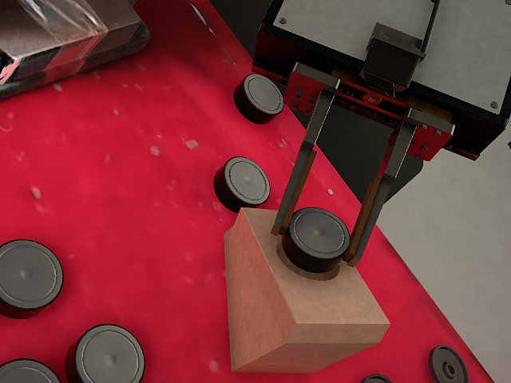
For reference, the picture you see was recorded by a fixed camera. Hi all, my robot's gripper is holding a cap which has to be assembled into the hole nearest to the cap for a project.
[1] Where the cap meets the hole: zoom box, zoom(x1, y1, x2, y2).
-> zoom(250, 190, 390, 330)
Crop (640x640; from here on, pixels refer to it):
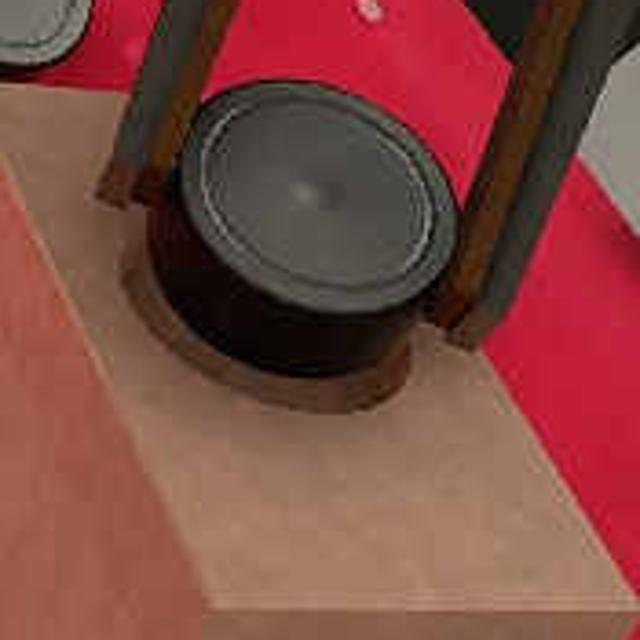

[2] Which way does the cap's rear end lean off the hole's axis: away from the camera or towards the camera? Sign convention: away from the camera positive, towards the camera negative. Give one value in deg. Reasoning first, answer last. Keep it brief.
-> If it were straight, the cap would be seen about 58° from end-on
It's seen about 41° from end-on
Its rear end leans 58 - 41 = 17° towards the camera, so its leading end points away from the camera
Final answer: -17

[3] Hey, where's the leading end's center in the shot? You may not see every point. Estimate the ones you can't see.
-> (282, 263)

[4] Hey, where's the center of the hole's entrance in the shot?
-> (266, 307)

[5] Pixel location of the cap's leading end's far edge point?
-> (328, 167)

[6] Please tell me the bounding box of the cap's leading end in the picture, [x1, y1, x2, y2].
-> [142, 149, 420, 384]

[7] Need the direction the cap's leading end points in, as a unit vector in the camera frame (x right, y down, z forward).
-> [-0.24, 0.65, 0.72]

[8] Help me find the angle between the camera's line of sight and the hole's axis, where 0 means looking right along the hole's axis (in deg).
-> 57°

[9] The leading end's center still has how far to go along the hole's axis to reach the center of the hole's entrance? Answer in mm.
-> 6.4 mm

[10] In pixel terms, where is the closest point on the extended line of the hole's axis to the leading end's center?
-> (285, 266)

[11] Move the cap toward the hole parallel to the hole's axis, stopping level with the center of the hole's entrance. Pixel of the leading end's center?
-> (263, 304)

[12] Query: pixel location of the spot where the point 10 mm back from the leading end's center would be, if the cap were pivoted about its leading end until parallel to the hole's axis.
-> (313, 197)

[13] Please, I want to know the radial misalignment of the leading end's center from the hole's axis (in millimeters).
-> 0.6 mm

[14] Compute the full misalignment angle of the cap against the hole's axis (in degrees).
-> 17°
